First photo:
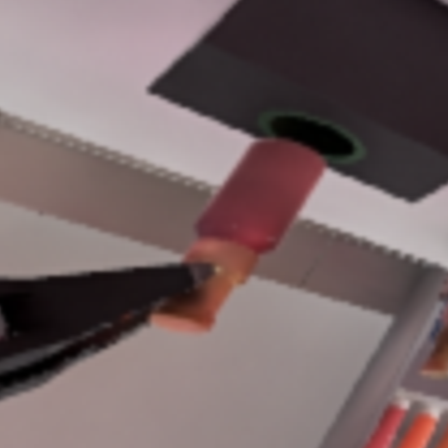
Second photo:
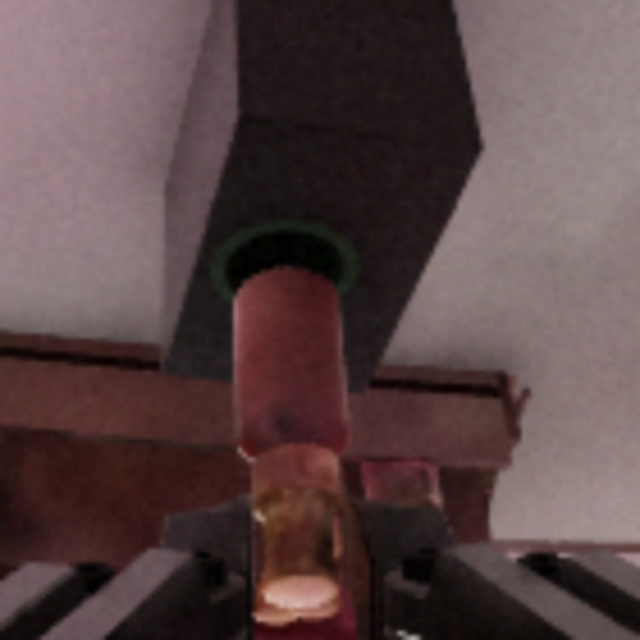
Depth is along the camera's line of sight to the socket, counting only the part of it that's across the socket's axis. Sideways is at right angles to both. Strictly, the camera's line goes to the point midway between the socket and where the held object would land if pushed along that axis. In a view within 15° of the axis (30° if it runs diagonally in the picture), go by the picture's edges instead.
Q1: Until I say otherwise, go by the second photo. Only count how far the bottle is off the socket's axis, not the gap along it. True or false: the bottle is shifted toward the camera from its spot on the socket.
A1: True
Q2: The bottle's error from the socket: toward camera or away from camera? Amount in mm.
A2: Toward camera, 2.0 mm.
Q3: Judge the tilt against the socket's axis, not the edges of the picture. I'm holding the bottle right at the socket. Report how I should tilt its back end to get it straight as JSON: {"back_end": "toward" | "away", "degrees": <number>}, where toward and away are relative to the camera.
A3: {"back_end": "toward", "degrees": 3}
